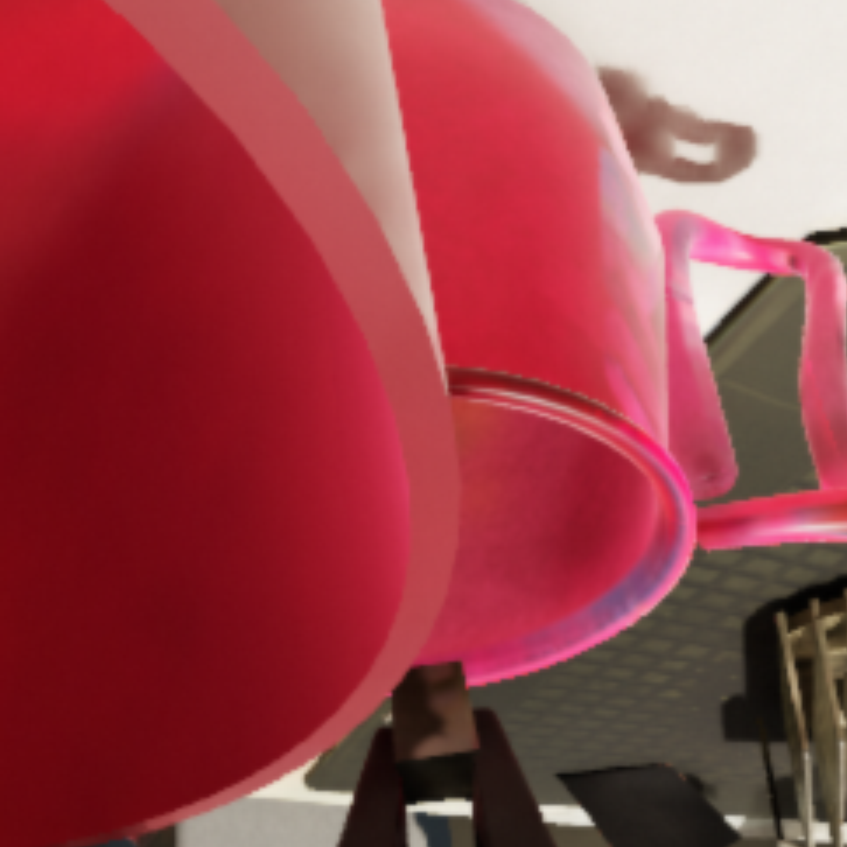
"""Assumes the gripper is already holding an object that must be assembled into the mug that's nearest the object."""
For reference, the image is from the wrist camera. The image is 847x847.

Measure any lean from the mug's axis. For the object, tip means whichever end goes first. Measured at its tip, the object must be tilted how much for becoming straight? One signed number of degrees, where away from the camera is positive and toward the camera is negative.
-4°
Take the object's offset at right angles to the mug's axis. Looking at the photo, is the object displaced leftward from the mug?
No
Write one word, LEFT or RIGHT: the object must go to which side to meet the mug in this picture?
LEFT
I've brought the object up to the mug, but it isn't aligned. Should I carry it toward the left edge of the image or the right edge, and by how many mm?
The left edge, 4.7 mm
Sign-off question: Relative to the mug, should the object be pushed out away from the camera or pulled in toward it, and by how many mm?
Out away from the camera, 5.4 mm
